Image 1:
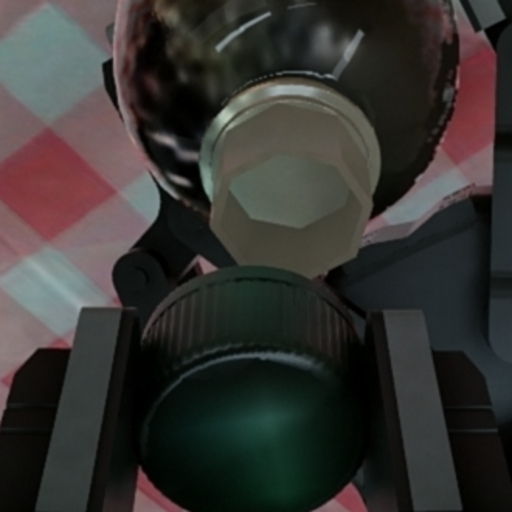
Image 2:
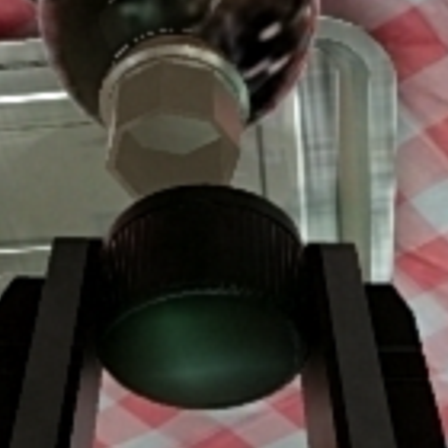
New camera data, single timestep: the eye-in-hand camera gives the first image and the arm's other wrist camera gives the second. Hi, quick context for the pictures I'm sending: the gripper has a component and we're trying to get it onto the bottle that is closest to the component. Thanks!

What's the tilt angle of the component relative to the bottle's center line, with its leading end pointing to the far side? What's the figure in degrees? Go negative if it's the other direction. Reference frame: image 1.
3
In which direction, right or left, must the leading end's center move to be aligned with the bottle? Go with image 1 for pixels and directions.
right
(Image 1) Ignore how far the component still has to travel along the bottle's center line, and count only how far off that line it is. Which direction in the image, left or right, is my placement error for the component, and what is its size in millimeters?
Left, 5 mm
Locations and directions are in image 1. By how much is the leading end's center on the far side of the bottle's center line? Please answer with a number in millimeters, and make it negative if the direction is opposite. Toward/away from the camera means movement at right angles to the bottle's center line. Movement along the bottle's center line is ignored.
6
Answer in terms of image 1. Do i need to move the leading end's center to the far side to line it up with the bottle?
no
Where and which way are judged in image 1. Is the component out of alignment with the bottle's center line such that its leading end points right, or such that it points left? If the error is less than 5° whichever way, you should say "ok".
ok
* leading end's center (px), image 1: [252, 359]
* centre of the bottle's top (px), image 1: [291, 216]
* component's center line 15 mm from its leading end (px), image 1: [251, 429]
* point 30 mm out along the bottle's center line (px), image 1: [293, 340]
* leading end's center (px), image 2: [204, 251]
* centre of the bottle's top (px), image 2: [172, 160]
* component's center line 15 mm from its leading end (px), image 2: [203, 340]
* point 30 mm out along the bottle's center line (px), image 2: [168, 297]
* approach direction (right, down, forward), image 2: [-0.01, -0.53, 0.85]
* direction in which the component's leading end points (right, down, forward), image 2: [0.01, -0.58, 0.81]
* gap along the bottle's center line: 26 mm
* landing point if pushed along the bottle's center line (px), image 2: [203, 134]
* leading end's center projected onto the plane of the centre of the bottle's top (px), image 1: [255, 249]
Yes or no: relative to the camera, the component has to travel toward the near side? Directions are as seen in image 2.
No
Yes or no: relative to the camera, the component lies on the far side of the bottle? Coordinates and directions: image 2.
No
